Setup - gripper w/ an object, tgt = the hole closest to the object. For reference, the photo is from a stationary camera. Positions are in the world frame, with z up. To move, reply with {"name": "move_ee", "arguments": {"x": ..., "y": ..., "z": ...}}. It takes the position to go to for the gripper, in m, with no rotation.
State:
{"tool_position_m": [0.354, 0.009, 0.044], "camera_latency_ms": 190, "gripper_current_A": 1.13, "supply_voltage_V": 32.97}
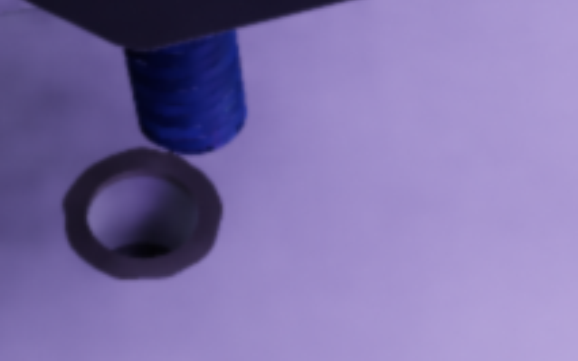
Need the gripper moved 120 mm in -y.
{"name": "move_ee", "arguments": {"x": 0.354, "y": -0.111, "z": 0.044}}
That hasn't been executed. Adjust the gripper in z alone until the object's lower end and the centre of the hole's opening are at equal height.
{"name": "move_ee", "arguments": {"x": 0.354, "y": 0.009, "z": 0.034}}
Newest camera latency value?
190 ms
